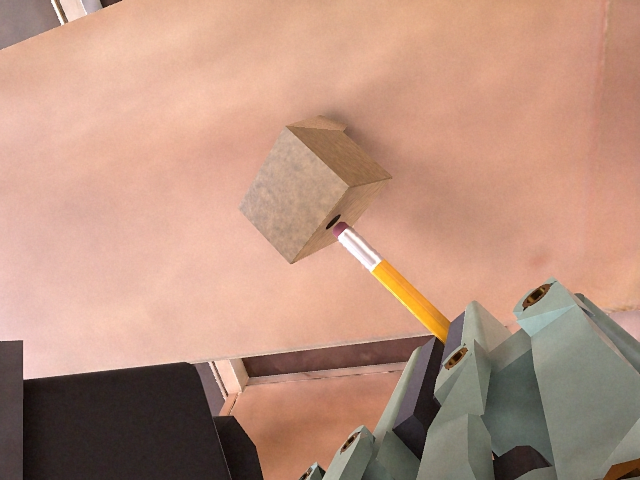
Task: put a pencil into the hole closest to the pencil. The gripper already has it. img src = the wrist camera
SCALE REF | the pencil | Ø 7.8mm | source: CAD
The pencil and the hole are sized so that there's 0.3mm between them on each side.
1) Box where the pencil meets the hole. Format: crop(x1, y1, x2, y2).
crop(310, 190, 410, 290)
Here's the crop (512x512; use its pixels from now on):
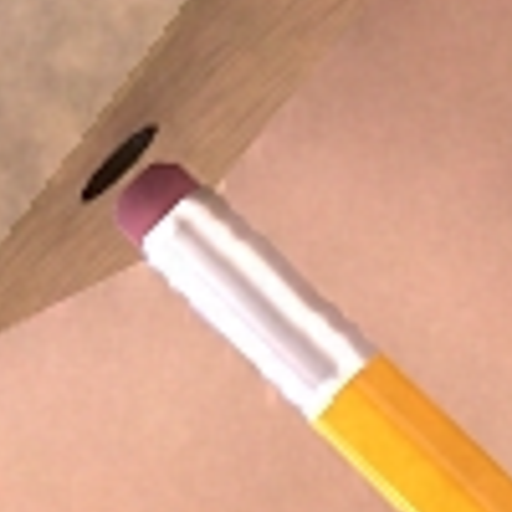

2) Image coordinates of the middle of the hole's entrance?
[118, 164]

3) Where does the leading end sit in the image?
[137, 184]

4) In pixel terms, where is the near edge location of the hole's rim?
[110, 155]

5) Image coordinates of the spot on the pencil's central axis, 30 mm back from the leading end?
[425, 464]

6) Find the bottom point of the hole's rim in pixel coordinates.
[80, 202]

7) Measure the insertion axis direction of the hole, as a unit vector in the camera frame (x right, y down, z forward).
[-0.69, -0.70, 0.21]

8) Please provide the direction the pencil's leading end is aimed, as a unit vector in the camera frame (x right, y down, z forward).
[-0.69, -0.69, 0.21]

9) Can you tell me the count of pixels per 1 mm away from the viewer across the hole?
2.9

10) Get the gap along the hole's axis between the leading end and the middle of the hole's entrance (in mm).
3 mm

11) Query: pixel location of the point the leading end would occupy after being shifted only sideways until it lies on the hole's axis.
[141, 186]
